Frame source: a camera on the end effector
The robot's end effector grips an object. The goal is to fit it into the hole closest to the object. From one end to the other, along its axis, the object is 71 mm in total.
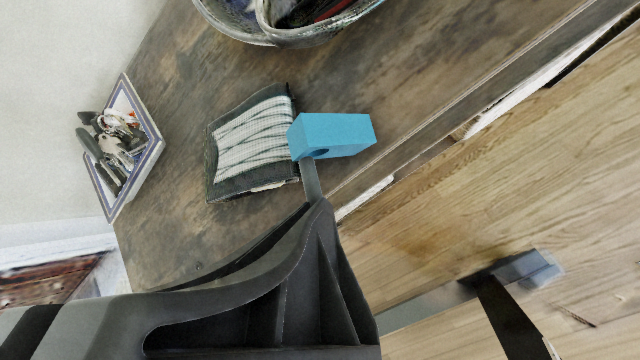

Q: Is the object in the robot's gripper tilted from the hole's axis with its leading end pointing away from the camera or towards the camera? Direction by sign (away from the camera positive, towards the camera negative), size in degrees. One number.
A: 0
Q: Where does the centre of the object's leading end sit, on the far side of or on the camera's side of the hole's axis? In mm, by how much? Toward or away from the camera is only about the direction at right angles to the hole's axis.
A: Hard to tell from this view: somewhere between 4 mm to the camera's side and 7 mm to the far side. A closer look or another angle would help.
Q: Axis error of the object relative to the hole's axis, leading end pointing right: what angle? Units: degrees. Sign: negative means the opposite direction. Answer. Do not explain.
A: 0
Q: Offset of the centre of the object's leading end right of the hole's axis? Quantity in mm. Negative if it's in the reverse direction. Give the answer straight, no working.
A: -9
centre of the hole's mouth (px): [318, 152]
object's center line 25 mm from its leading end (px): [313, 193]
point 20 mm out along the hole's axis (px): [325, 181]
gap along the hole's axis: 0 mm
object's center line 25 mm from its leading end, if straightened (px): [314, 193]
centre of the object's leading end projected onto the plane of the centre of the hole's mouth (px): [305, 157]
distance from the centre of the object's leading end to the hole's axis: 10 mm
